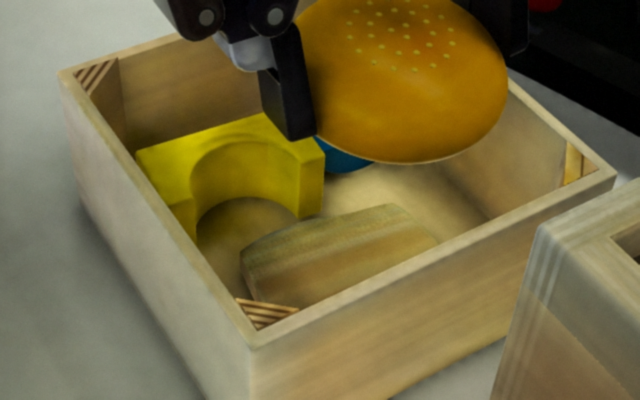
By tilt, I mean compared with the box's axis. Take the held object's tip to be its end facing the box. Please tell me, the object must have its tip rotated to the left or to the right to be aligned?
To the right.
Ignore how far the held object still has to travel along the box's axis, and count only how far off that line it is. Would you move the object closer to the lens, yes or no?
Yes
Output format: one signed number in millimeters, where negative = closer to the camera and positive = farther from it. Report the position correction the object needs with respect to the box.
-3
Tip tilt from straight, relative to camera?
5° away from the camera.
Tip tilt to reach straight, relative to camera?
5° toward the camera.
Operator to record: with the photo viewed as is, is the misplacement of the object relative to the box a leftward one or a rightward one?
Rightward
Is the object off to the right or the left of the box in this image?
The right
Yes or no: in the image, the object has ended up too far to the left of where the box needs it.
No
